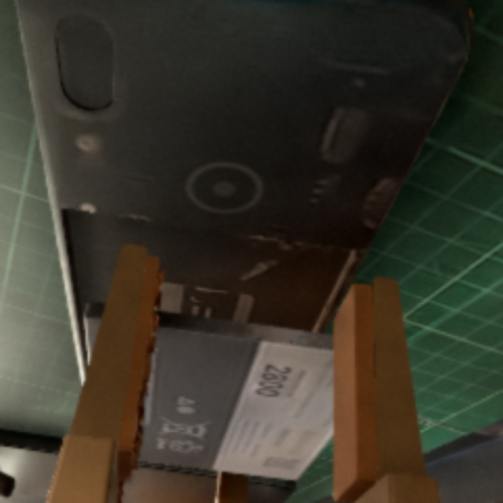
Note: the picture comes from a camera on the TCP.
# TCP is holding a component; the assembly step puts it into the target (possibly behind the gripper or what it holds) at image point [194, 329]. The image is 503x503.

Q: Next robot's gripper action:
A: Shift the component 7.7 mm to the left and 4.4 mm further from the camera. Then push it straight in.

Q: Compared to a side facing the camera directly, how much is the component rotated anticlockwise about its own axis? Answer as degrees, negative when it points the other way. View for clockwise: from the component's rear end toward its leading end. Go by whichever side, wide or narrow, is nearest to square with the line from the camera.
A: -5

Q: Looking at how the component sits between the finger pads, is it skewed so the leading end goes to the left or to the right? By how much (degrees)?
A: Hard to tell from this view: somewhere between 14 deg left and 18 deg right. A closer look or another angle would help.
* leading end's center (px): [215, 404]
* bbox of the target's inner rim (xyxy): [59, 207, 359, 407]
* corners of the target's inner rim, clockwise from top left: [59, 207], [359, 250], [280, 407], [86, 380]
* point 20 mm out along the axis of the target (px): [185, 397]
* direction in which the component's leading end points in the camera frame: [0.10, -0.90, 0.42]
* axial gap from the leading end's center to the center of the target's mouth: 22.8 mm
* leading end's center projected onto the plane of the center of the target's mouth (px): [224, 323]
